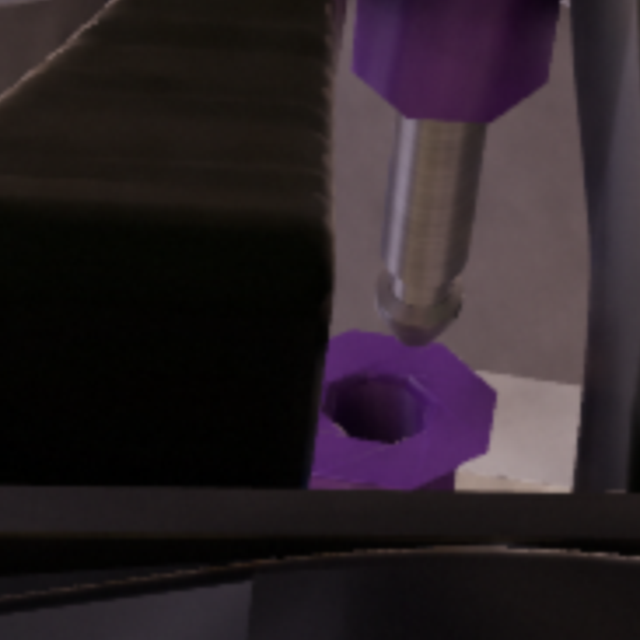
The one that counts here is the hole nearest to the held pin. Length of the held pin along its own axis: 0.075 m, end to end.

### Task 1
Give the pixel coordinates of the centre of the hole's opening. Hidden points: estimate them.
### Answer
(379, 406)

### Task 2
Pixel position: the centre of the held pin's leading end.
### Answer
(414, 329)

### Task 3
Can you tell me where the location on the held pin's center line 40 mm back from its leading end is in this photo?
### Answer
(452, 33)

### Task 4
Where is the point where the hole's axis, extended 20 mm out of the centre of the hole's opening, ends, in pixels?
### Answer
(400, 221)

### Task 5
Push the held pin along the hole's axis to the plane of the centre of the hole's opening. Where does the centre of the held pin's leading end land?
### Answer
(406, 405)

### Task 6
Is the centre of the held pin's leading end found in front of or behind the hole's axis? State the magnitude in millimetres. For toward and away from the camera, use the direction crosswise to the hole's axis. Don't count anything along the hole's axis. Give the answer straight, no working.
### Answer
behind, 0.6 mm

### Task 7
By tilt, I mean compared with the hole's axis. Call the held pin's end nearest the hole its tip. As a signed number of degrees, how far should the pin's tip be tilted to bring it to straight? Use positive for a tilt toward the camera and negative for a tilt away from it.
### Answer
+19°

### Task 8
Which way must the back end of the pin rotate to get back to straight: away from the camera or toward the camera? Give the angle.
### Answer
Away from the camera, 19°
